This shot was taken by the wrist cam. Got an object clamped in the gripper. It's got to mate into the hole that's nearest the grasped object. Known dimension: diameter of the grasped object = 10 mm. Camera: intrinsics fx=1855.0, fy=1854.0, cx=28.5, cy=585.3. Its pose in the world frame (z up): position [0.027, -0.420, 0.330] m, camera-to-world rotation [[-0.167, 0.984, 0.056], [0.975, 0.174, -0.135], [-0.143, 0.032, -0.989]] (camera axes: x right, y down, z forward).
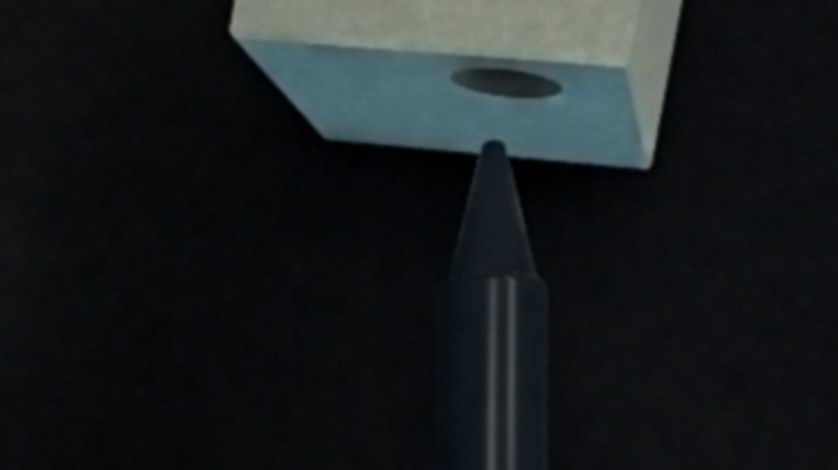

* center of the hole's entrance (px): (505, 83)
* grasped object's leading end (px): (493, 142)
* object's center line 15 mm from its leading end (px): (492, 295)
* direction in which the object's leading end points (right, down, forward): [0.04, -0.99, 0.12]
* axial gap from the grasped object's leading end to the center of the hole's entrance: 7.2 mm
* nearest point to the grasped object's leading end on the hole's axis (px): (492, 156)
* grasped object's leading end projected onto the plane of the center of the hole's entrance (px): (507, 67)

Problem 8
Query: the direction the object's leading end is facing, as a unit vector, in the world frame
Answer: [-0.98, -0.15, -0.15]

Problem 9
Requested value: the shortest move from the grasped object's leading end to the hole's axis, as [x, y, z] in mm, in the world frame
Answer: [0.0, 0.6, -6.2]

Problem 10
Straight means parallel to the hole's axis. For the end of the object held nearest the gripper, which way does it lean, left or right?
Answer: right

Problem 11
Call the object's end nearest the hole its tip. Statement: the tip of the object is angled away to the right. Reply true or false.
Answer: false

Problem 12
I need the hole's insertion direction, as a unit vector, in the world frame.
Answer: [-1.00, 0.00, 0.00]

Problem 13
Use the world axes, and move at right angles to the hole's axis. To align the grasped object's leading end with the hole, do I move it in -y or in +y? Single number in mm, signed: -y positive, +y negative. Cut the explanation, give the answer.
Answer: -0.6

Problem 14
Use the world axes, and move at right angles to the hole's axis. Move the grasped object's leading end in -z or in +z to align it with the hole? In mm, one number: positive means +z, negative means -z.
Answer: -6.2

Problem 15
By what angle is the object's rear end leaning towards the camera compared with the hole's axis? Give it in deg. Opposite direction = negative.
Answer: +8

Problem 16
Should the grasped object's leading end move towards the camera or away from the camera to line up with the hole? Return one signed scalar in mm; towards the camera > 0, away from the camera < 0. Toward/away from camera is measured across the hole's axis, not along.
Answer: -6.3

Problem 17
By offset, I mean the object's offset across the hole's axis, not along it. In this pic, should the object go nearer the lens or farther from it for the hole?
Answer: Farther
